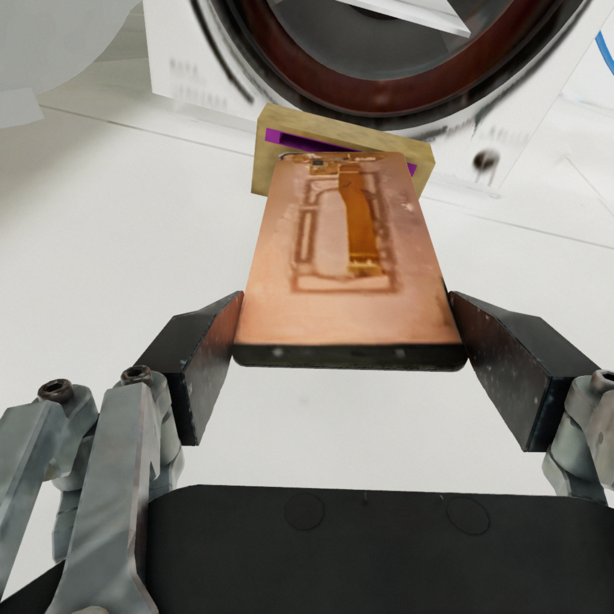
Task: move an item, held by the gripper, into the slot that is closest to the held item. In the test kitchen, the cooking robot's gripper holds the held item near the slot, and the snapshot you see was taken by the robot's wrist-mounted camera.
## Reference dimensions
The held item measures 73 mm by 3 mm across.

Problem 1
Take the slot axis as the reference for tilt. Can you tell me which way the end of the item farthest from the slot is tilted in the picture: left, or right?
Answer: Right
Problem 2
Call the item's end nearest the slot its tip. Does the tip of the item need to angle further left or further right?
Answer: Further right
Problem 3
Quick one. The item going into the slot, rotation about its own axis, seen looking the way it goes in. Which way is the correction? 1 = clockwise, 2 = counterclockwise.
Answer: 1
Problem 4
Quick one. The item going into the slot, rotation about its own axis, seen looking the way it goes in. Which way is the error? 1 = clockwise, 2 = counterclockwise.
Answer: 2
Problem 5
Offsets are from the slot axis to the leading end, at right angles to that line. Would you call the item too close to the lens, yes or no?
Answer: Yes
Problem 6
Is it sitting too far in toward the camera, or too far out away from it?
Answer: Too far in toward the camera
